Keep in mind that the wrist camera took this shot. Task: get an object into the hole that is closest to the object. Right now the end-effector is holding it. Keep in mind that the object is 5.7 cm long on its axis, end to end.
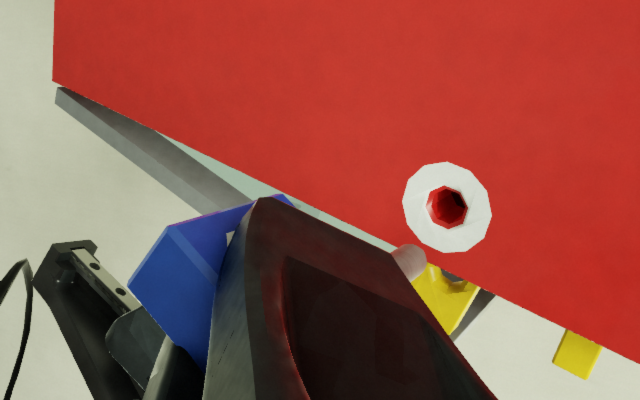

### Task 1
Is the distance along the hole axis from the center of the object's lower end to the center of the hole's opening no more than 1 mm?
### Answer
no

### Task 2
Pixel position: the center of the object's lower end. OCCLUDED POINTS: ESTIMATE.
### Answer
(419, 253)

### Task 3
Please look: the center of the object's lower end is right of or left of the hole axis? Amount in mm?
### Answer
right, 5.4 mm

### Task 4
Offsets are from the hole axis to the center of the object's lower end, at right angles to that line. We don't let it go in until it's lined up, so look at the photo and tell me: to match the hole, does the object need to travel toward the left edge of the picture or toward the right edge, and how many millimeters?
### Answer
Toward the left edge, 5.4 mm

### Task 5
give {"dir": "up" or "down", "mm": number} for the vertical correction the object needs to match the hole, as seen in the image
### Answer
{"dir": "up", "mm": 1.1}

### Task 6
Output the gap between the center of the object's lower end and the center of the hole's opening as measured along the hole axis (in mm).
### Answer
24.5 mm

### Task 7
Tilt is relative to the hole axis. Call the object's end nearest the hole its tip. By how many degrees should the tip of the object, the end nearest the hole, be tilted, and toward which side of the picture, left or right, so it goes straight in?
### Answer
6° to the right

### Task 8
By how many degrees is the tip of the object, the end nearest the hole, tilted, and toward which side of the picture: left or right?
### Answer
6° to the left

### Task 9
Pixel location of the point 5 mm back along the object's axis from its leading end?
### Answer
(410, 260)

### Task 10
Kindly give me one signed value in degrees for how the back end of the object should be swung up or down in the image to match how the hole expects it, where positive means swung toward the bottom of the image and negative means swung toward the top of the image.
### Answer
+6°

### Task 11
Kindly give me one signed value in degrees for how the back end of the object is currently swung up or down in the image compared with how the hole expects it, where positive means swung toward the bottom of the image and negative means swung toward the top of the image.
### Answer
-6°

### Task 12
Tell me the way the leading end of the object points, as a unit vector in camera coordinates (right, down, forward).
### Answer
[0.46, -0.16, 0.87]

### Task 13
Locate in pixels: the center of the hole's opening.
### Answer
(445, 208)

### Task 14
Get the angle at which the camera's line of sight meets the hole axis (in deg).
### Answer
28 deg

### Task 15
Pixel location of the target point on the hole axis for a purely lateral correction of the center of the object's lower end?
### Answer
(393, 242)

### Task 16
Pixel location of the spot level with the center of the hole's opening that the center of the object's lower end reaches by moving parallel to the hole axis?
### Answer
(468, 217)
